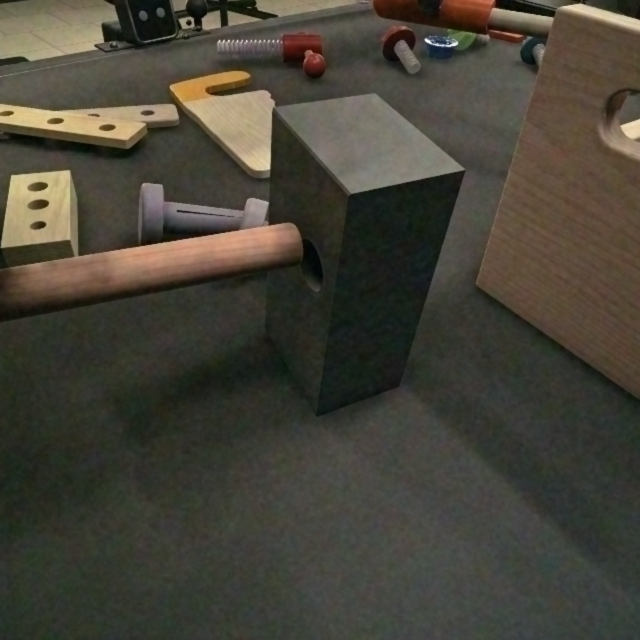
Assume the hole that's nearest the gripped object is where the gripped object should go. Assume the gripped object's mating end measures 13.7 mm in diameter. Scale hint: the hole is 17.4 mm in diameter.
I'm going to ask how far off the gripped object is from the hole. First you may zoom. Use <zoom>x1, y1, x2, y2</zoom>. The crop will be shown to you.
<zoom>90, 120, 370, 400</zoom>
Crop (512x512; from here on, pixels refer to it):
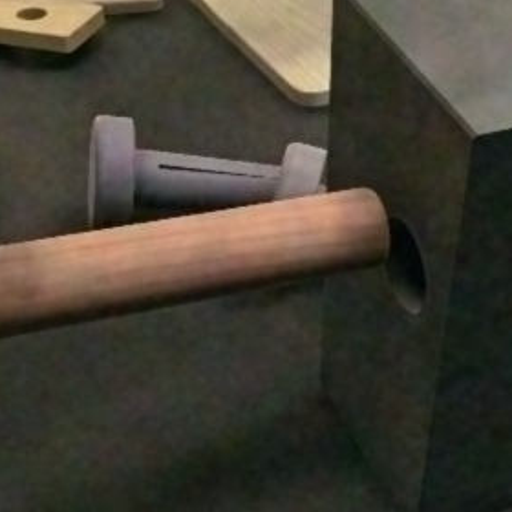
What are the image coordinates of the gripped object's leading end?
[378, 226]
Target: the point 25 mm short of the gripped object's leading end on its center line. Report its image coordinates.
[234, 251]
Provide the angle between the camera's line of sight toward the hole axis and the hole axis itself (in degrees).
67
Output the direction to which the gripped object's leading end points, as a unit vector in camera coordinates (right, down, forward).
[0.92, -0.21, 0.33]
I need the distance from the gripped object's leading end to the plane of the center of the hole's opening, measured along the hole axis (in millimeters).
5.0
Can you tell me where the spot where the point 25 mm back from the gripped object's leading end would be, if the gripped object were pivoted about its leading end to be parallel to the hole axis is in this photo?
[238, 259]
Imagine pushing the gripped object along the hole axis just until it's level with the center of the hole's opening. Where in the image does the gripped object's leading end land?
[405, 220]
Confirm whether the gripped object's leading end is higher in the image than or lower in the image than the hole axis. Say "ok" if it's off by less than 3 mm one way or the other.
Higher
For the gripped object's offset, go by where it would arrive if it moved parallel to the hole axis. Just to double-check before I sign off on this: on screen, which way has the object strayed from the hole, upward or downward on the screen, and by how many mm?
Upward, 7.6 mm
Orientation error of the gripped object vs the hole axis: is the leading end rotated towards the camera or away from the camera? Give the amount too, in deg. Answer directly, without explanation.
3 degrees towards
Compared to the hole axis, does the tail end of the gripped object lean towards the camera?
No
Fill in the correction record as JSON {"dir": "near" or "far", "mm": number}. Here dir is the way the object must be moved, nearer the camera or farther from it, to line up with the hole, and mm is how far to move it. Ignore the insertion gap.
{"dir": "far", "mm": 5.8}
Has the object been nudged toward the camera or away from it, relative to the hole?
Toward it
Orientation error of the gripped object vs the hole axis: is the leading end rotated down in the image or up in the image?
Down
